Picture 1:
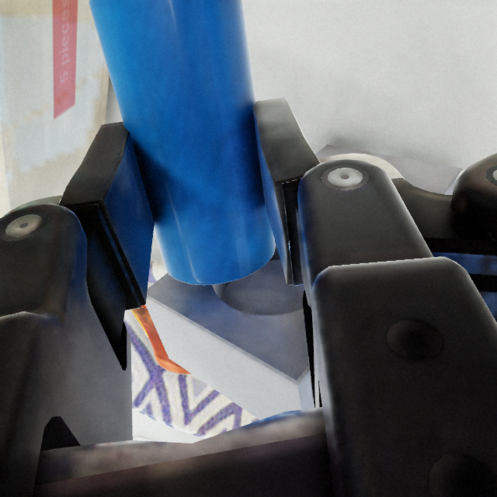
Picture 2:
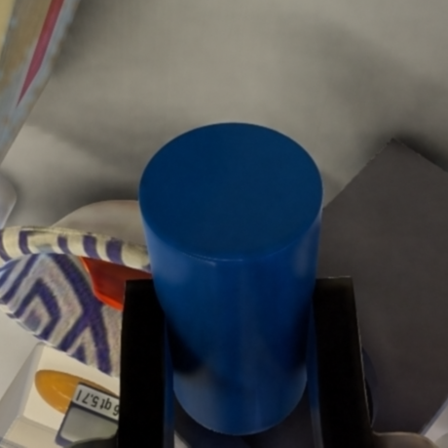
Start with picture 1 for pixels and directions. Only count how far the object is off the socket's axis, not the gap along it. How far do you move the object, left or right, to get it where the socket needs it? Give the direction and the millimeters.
13 mm right
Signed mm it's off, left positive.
13 mm
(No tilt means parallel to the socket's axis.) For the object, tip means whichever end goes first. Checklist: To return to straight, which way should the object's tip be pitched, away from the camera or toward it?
The tip should be pitched 9° away from the camera.
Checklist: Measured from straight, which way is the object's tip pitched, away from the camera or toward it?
The tip is pitched 9° toward the camera.
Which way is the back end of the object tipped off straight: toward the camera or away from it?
The back end is tipped away from the camera.
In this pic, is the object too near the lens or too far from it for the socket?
Too far
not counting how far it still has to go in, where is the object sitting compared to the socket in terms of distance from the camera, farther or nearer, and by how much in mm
farther, 3 mm
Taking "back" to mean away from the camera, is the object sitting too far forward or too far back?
too far back
